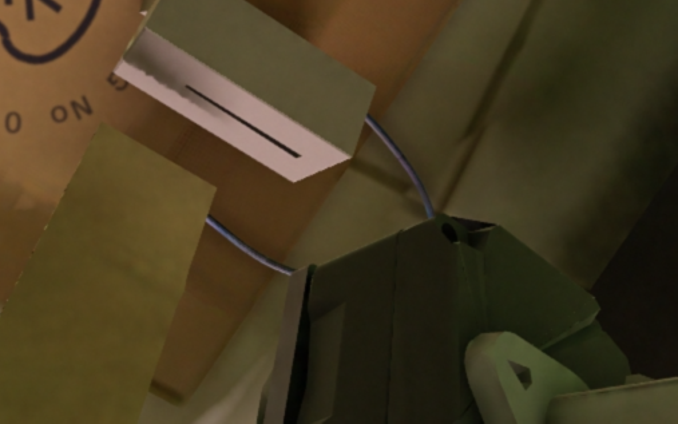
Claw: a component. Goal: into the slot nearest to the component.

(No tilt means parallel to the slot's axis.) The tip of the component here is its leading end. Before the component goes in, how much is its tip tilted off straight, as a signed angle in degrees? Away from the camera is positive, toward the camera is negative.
+15°

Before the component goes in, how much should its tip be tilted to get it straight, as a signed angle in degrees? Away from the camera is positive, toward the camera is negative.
-15°

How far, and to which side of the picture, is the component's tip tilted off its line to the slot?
4° to the left

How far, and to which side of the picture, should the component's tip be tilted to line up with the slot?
4° to the right

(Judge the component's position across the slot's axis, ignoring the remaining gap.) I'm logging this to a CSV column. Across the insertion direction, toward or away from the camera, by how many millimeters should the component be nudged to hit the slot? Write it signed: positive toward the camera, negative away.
4.0

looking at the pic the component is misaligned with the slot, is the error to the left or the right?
to the left

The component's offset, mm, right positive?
-20.6 mm

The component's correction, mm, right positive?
20.6 mm
